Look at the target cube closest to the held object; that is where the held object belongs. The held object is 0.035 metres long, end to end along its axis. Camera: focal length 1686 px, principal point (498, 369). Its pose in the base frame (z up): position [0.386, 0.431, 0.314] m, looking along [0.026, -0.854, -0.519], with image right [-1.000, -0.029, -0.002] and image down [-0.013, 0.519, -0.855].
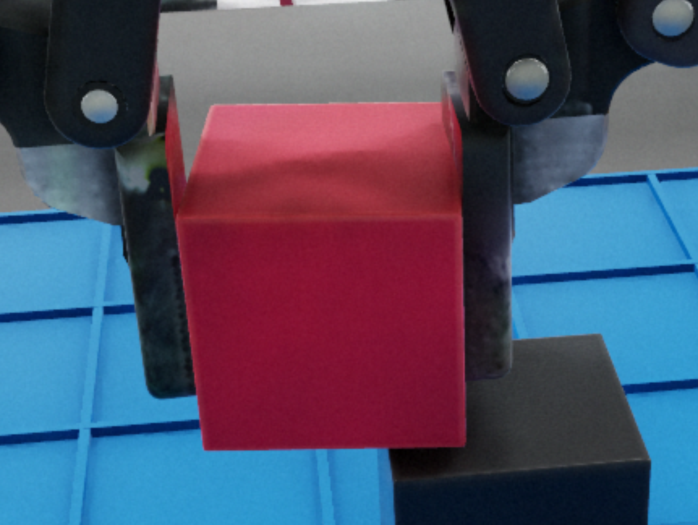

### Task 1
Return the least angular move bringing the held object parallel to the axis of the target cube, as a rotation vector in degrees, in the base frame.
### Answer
[1, 0, 0]
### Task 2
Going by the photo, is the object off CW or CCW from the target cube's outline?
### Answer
It's off 7° CW.
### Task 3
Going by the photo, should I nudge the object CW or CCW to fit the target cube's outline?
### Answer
Nudge it 7° CCW.
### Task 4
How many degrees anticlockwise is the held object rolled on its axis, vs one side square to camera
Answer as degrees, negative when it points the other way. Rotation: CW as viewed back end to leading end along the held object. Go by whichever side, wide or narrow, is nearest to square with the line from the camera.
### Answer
-5
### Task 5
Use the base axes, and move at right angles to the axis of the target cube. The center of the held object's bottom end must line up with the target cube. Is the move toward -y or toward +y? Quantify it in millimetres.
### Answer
+y, 0.7 mm
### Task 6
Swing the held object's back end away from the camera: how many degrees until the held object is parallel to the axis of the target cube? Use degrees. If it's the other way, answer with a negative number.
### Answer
+1
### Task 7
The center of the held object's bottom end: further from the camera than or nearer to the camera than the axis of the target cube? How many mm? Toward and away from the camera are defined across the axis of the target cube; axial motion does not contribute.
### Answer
further, 2.6 mm
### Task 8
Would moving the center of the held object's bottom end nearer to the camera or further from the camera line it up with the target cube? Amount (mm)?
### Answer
nearer, 2.6 mm
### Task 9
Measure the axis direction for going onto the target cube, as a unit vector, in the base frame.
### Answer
[0.00, 0.00, -1.00]
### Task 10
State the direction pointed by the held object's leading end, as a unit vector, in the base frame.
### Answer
[0.00, -0.01, -1.00]
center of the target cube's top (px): (504, 401)
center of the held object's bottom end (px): (341, 380)
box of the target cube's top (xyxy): [370, 330, 654, 482]
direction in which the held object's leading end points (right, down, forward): [0.00, 0.85, 0.53]
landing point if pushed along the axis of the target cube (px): (342, 396)
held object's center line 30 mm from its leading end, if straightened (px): (330, 187)
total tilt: 1 degree
